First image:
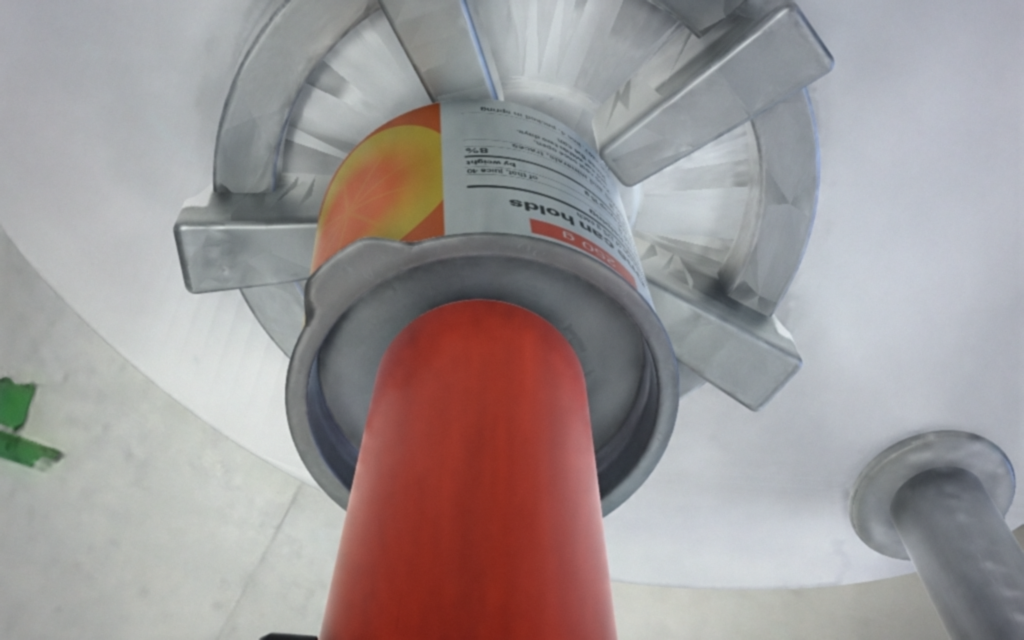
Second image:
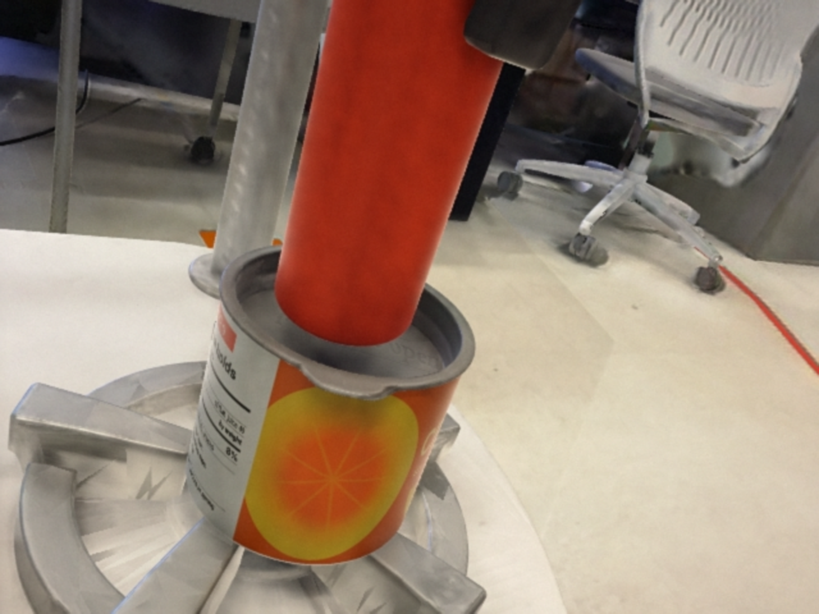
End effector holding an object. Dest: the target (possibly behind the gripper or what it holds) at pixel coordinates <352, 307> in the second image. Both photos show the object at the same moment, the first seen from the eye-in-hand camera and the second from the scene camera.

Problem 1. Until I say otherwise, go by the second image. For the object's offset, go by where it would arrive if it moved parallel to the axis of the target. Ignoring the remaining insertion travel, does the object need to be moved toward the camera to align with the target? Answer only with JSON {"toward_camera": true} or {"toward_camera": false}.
{"toward_camera": false}

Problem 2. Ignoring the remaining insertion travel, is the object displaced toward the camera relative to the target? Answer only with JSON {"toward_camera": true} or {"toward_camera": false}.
{"toward_camera": true}

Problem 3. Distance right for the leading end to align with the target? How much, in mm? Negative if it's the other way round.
2.3

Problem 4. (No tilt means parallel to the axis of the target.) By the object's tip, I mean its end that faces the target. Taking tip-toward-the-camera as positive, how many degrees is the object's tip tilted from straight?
-7 degrees
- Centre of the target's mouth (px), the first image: [484, 406]
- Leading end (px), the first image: [480, 391]
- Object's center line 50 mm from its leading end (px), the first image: [472, 580]
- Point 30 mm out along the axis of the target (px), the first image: [488, 527]
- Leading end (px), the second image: [343, 303]
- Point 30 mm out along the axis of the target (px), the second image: [387, 200]
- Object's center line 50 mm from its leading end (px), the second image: [396, 113]
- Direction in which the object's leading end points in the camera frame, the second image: [-0.27, 0.78, 0.56]
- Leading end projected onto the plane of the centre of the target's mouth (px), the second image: [340, 313]
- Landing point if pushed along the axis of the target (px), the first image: [480, 380]

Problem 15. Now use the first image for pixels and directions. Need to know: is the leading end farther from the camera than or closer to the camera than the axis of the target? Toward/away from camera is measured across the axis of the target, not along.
Closer

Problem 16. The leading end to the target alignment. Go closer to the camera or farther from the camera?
Farther

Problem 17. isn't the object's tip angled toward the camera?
no

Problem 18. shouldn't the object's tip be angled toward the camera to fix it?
yes
